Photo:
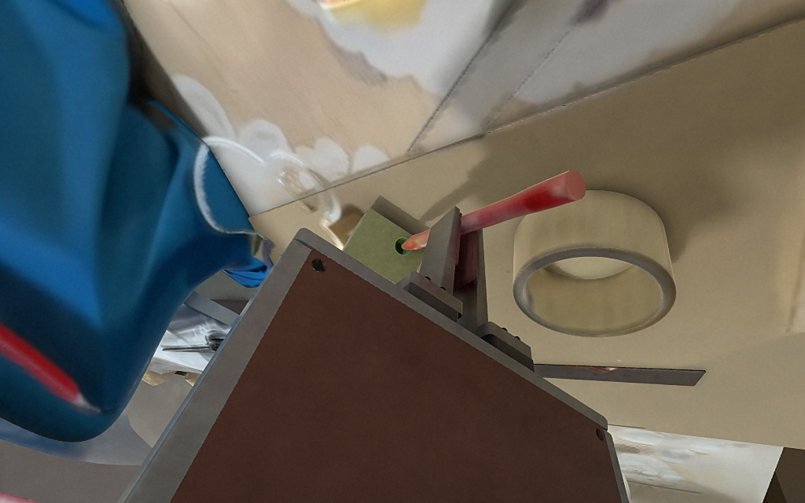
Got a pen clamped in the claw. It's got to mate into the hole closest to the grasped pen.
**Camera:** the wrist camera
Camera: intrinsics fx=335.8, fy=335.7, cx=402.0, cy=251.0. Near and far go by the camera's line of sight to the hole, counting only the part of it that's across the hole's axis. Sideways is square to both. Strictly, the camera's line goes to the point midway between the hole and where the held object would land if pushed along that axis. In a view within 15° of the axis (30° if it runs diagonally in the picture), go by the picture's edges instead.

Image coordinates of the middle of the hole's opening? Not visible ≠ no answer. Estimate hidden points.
(403, 246)

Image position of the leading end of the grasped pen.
(403, 246)

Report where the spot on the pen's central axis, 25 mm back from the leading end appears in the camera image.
(419, 240)

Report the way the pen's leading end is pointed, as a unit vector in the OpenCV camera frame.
[-0.44, 0.15, 0.89]

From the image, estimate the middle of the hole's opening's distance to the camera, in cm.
26.5 cm

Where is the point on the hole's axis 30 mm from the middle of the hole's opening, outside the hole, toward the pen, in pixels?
(415, 239)

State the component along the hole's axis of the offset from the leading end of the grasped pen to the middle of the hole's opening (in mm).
4.3

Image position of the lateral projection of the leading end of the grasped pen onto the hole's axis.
(404, 245)

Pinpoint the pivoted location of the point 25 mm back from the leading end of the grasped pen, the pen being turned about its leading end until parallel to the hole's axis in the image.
(414, 241)

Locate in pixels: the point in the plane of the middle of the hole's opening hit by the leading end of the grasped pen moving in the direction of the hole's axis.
(402, 247)

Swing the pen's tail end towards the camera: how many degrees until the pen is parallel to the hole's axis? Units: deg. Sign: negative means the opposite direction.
8

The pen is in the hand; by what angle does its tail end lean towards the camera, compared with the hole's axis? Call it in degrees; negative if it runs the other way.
-8
